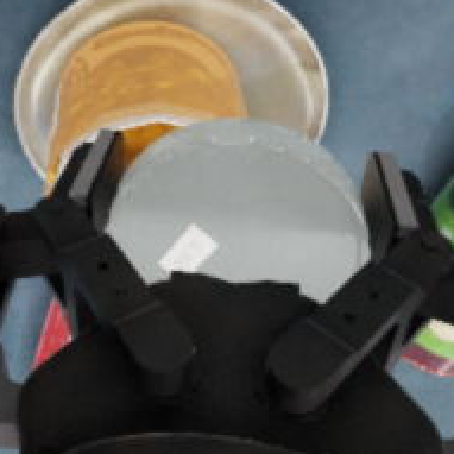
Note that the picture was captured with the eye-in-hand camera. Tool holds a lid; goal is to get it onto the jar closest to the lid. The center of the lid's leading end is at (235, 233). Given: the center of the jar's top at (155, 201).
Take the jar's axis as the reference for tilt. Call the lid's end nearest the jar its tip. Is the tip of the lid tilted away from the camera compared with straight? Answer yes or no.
yes
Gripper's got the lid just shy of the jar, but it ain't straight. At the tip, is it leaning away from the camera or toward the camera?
Away
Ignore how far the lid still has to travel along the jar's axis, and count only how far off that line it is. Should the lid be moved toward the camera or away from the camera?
away from the camera
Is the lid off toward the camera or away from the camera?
toward the camera
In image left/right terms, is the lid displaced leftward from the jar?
No
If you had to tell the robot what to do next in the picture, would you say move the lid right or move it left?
I'd say move it left.
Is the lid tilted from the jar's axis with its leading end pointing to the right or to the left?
right
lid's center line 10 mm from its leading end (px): (234, 250)
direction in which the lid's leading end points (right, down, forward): [0.12, -0.40, 0.91]
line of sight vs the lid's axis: 34°
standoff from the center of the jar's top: 25.0 mm
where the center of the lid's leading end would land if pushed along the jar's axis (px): (226, 182)
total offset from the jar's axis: 27.4 mm
